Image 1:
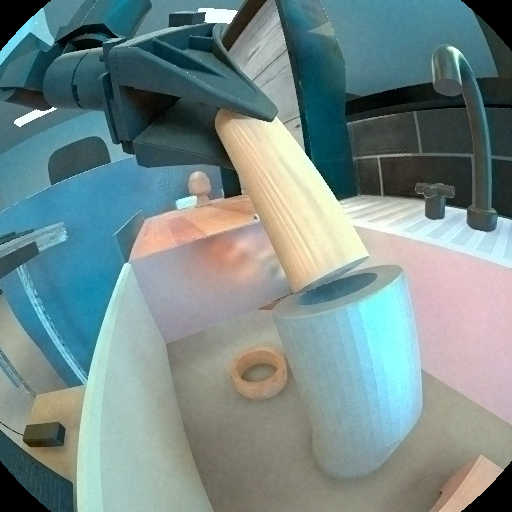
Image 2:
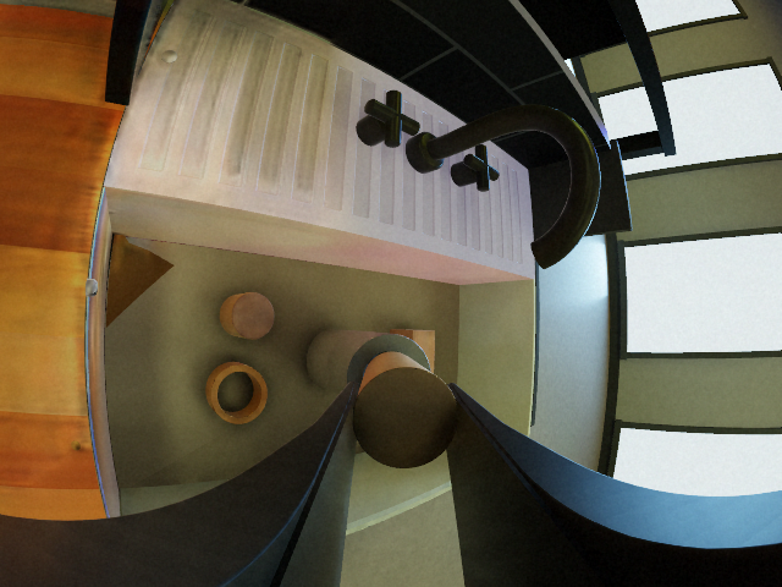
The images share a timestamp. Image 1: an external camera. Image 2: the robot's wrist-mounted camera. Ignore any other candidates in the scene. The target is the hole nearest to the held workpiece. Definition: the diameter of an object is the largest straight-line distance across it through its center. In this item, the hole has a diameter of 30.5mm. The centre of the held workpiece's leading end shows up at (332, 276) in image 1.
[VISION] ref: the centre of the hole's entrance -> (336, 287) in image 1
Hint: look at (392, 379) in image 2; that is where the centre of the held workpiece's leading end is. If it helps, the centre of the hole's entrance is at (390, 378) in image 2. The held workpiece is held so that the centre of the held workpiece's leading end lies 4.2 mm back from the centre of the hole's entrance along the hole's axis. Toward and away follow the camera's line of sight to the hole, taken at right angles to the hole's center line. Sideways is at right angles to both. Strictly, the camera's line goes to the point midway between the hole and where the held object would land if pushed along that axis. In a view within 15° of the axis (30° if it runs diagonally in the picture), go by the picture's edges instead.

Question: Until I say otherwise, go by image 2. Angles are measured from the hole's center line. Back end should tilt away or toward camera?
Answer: away

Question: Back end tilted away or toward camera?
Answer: toward
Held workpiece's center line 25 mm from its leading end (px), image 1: (301, 217)
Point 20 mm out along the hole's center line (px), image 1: (317, 233)
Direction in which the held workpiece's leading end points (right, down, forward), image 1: [0.38, 0.87, -0.31]
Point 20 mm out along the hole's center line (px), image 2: (402, 384)
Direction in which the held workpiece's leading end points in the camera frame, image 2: [-0.04, 0.12, 0.99]
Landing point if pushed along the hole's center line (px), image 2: (389, 378)
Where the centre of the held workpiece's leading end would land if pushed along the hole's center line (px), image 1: (336, 287)
